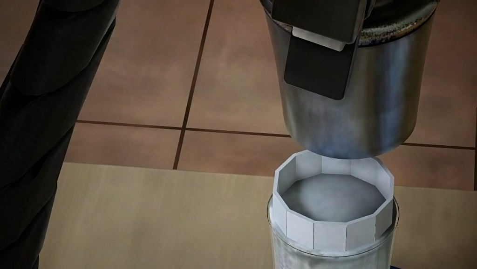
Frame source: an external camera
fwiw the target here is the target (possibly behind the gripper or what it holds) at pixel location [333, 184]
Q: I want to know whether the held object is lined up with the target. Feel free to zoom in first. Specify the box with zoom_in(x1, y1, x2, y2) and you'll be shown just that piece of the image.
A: zoom_in(220, 0, 470, 250)
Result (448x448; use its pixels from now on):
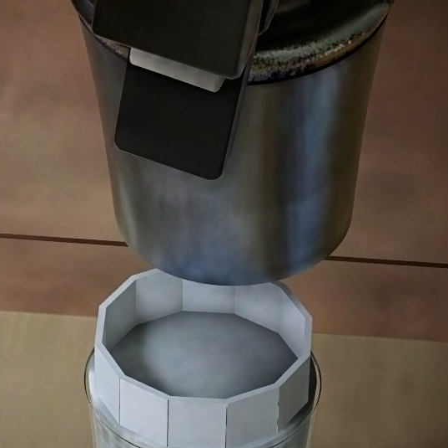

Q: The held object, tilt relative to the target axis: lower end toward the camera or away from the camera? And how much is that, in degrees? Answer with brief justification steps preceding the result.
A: If it were straight, the held object would be seen about 51° from end-on
It's seen about 51° from end-on
Its back end leans 51 - 51 = 0°
Final answer: 0 degrees

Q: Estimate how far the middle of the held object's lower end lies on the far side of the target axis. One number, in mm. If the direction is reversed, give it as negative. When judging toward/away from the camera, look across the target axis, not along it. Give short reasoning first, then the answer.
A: Lower end at (233, 210), target at (204, 330)
Gap along the axis ≈ 12.6 mm
Pushed straight on, it lands at (231, 258)
Its miss has a component of 73.1 px away from the camera
Scale that way ≈ 3.22 px/mm
Offset = 73.1 / 3.22 = 22.7 mm
Final answer: 22.7

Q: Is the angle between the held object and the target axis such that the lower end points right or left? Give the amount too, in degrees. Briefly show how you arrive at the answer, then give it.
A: Lower end at (233, 210)
10 mm back along its center line: (233, 170)
If it were straight, that would be at (234, 170)
The difference has a component of 1.3 px left
At about 5.01 px/mm, that's 1.3 / 5.01 = 0.3 mm
Its back end leans asin(0.3 / 10) = 2° that way, so its lower end points right
Final answer: Right, 2 degrees
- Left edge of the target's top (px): (93, 327)
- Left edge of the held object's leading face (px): (114, 208)
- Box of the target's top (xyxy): [95, 260, 312, 403]
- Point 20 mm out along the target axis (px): (206, 252)
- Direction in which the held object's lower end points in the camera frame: [0.04, 0.77, 0.63]
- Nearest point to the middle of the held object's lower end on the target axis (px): (205, 281)
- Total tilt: 2 degrees
